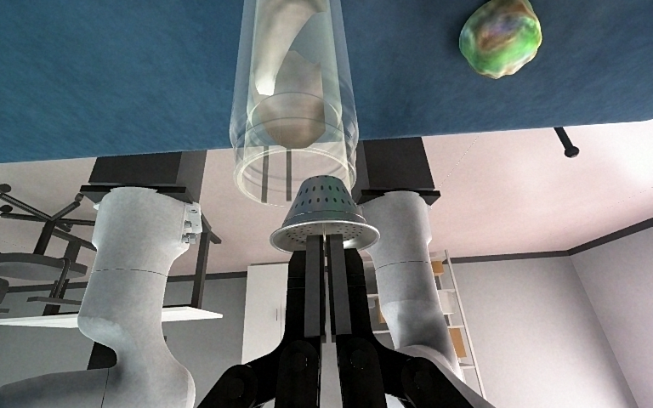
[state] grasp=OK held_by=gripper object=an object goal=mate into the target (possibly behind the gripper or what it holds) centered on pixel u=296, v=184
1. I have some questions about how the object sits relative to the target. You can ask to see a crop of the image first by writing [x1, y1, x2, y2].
[120, 60, 420, 360]
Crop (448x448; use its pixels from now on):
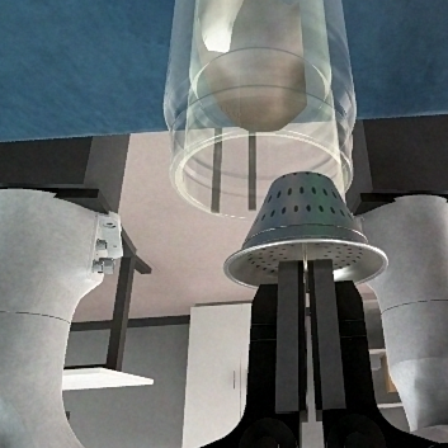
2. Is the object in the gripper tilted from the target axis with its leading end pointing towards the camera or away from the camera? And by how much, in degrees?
0.3° towards
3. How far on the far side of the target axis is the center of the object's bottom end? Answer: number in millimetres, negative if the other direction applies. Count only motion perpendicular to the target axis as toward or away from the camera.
1.9
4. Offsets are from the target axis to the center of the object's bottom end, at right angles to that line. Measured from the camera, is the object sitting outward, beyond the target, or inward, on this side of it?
Outward
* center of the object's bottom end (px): (302, 188)
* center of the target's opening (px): (263, 185)
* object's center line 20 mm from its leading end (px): (305, 247)
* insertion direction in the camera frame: [-0.06, -0.90, 0.44]
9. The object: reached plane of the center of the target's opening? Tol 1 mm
yes
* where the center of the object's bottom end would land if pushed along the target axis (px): (302, 187)
